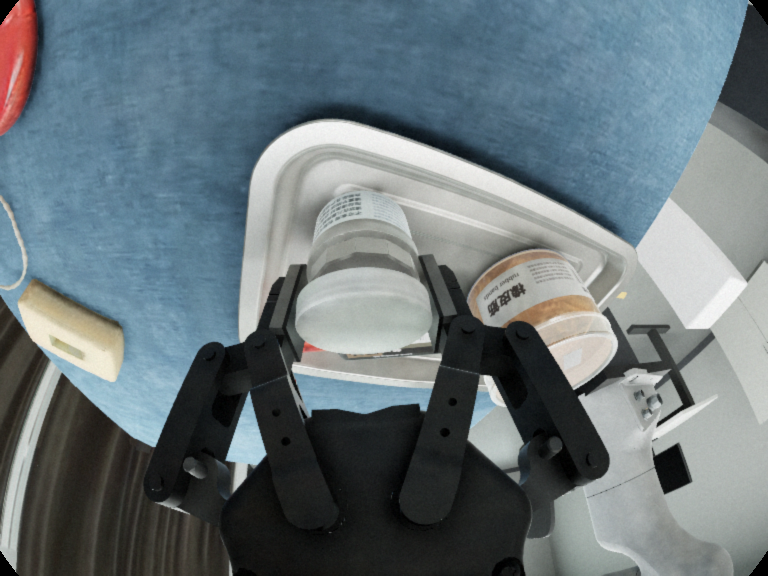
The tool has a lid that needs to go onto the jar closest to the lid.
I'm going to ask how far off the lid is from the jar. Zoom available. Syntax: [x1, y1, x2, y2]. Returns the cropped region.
[250, 150, 470, 370]
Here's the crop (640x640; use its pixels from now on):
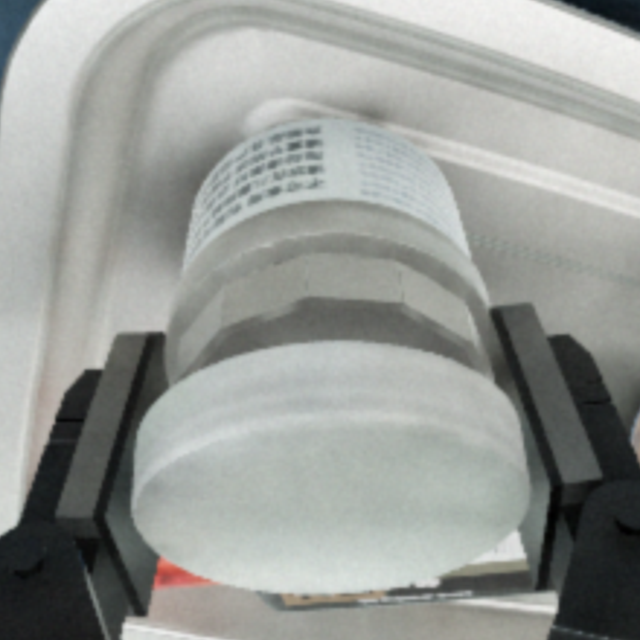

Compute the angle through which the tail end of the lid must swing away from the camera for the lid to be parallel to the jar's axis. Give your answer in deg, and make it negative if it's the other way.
-12

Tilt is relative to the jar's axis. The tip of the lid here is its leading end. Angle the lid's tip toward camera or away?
away

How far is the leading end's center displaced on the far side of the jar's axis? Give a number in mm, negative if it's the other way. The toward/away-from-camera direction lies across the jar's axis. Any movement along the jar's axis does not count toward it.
0.0

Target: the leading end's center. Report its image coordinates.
[329, 453]

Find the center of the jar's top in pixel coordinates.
[334, 424]

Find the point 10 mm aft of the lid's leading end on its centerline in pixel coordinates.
[332, 519]

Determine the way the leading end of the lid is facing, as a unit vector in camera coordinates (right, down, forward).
[-0.07, -0.84, 0.53]

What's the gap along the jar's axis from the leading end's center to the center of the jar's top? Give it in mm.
5.4 mm

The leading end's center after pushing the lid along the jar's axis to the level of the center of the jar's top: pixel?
[327, 424]
